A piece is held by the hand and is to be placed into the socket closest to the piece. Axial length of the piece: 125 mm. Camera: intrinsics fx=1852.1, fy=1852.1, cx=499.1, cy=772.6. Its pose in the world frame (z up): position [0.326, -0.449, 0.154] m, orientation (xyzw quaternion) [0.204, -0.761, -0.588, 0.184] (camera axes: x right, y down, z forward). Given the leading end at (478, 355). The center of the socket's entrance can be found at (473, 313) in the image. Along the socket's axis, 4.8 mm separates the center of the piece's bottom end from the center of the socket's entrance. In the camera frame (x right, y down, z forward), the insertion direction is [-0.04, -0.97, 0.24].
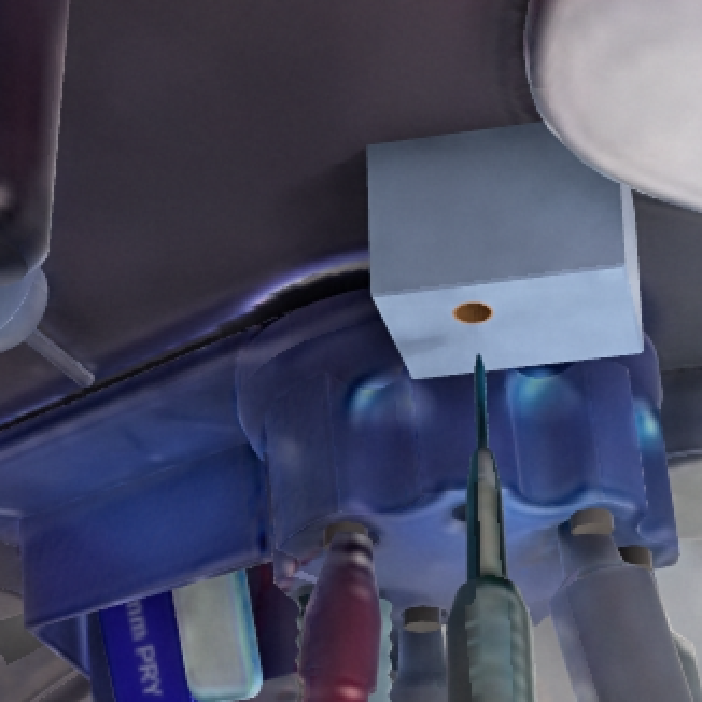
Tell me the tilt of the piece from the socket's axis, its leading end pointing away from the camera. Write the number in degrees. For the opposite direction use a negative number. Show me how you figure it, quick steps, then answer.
If it were straight, the piece would be seen about 63° from end-on
It's seen about 49° from end-on
Its back end leans 63 - 49 = 14° nearer to the camera, so its leading end points further from the camera
So: 14

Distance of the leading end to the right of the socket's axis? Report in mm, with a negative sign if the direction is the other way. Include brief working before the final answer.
Leading end at (478, 355), socket at (473, 313)
Gap along the axis ≈ 4.8 mm
Pushed straight in, it lands at (477, 325)
Its miss has a component of 4.1 px to the right
Scale that way ≈ 6.83 px/mm
Offset = 4.1 / 6.83 = 0.6 mm
So: 0.6

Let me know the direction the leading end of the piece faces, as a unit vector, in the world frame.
[-0.13, 0.21, -0.97]

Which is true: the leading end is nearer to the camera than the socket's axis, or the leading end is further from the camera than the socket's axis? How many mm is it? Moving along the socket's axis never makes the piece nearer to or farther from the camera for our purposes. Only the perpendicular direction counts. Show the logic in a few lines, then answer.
Leading end at (478, 355), socket at (473, 313)
Gap along the axis ≈ 4.8 mm
Pushed straight in, it lands at (477, 325)
Its miss has a component of 12.5 px further from the camera
Scale that way ≈ 3.27 px/mm
Offset = 12.5 / 3.27 = 3.8 mm
So: 3.8 mm further

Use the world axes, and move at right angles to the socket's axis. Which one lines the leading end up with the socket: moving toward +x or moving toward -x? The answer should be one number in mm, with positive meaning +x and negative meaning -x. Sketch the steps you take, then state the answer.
Move to the right ≈ -0.6 mm, along [-0.85, -0.53, 0.00]
Move further from the camera ≈ -3.8 mm, along [-0.53, 0.85, 0.00]
x: -0.6 × -0.85 + -3.8 × -0.53 = 2.5 mm
So: 2.5

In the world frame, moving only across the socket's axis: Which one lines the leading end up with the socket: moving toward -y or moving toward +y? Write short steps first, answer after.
Move to the right ≈ -0.6 mm, along [-0.85, -0.53, 0.00]
Move further from the camera ≈ -3.8 mm, along [-0.53, 0.85, 0.00]
y: -0.6 × -0.53 + -3.8 × 0.85 = -2.9 mm
So: -y
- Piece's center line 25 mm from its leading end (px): (485, 492)
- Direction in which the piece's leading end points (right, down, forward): [-0.04, -0.88, 0.48]
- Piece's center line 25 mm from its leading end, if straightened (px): (485, 514)
